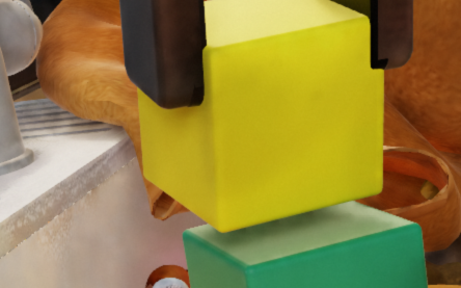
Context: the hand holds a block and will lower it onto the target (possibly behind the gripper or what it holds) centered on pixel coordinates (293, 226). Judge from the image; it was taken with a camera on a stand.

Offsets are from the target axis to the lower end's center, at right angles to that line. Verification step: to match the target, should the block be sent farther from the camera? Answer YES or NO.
NO
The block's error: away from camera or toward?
Away from the camera.
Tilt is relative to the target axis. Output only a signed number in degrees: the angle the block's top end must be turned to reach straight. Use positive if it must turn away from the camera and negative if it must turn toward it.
8
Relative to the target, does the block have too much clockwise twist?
No.
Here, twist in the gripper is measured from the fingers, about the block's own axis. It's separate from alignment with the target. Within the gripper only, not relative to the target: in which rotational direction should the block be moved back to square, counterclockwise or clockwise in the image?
Clockwise
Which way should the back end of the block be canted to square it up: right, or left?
It should be canted left.
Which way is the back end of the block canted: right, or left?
It's canted right.
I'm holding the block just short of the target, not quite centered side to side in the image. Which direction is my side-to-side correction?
Rightward.
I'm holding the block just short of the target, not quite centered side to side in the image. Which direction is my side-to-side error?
Leftward.
